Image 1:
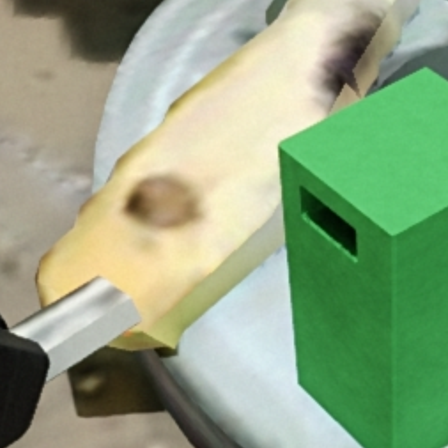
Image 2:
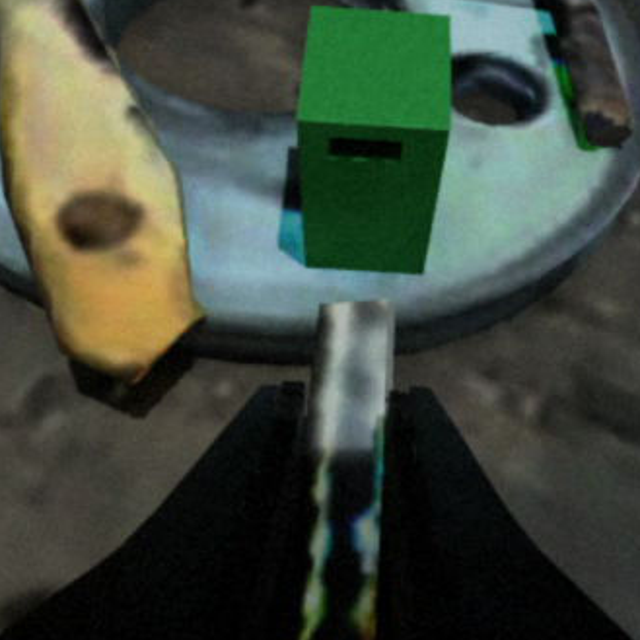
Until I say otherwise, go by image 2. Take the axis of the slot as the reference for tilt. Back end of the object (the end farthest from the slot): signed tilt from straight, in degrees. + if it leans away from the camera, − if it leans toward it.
6°

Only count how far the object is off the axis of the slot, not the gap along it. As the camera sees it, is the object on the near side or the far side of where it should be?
the near side

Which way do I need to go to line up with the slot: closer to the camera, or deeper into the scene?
Deeper into the scene.

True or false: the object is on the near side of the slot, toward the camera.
True

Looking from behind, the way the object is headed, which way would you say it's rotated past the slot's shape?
Counterclockwise.
